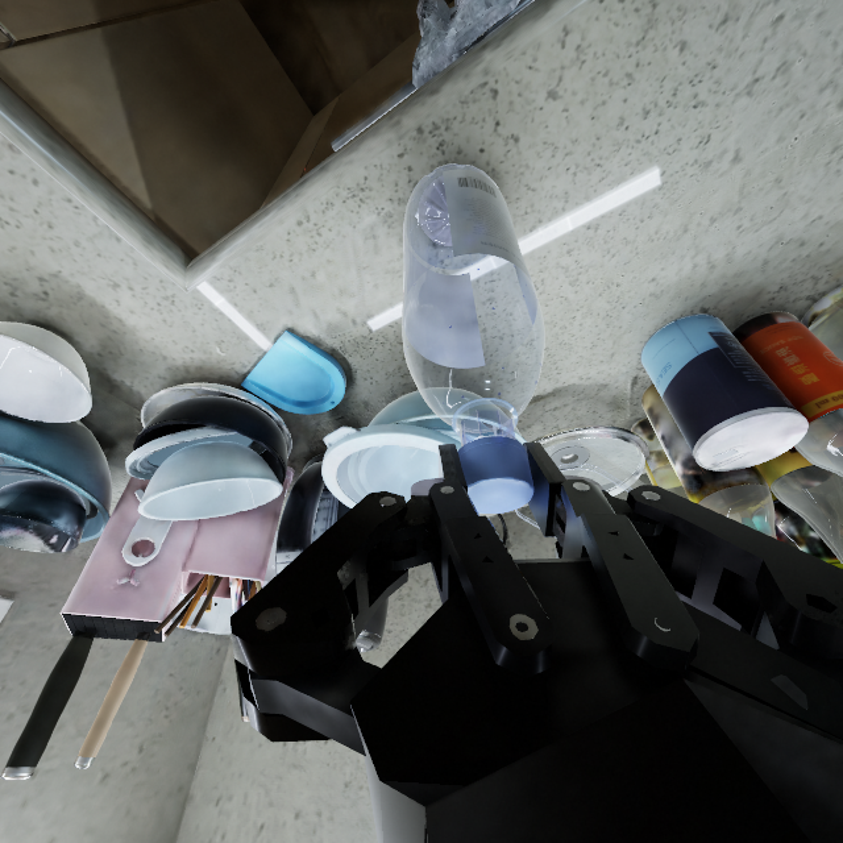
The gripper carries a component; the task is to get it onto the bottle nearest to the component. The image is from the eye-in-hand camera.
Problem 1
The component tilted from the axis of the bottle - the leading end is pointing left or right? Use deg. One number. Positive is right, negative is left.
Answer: 0

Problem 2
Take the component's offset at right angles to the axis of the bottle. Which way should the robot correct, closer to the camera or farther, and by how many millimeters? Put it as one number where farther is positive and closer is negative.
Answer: +6 mm

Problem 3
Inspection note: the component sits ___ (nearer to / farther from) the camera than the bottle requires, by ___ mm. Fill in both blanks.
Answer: Nearer to, 6 mm
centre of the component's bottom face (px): (490, 457)
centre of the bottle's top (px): (489, 451)
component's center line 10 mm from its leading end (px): (493, 478)
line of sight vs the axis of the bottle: 54°
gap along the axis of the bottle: 7 mm
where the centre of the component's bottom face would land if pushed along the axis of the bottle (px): (488, 444)
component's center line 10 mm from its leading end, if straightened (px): (493, 478)
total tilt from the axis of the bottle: 1°
